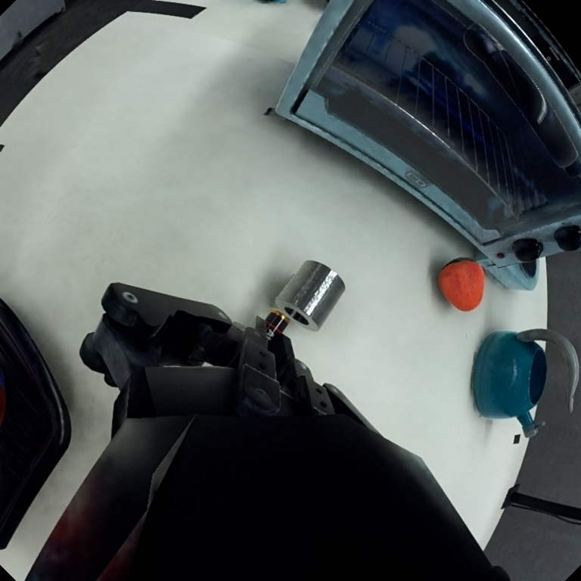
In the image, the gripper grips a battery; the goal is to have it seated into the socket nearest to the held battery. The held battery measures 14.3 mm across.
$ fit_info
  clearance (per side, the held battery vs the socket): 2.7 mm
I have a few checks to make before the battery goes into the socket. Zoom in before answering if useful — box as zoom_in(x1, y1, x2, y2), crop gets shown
zoom_in(250, 260, 350, 360)
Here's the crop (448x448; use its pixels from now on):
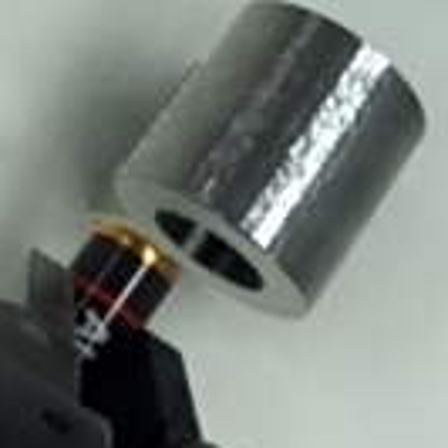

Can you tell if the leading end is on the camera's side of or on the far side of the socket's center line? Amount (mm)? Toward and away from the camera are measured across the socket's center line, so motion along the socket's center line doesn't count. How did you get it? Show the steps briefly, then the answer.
Leading end at x=140, y=248, socket at x=208, y=251
Gap along the axis ≈ 6.7 mm
Pushed straight in, it lands at x=166, y=211
Its miss has a component of 7.8 px towards the camera
Scale that way ≈ 1.78 px/mm
Offset = 7.8 / 1.78 = 4.4 mm
Final answer: 4.4 mm to the camera's side
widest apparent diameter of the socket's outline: 132 px
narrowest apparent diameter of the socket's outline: 34 px
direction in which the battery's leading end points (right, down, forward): [0.55, -0.77, 0.32]
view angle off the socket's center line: 75°
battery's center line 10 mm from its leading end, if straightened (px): x=99, y=304
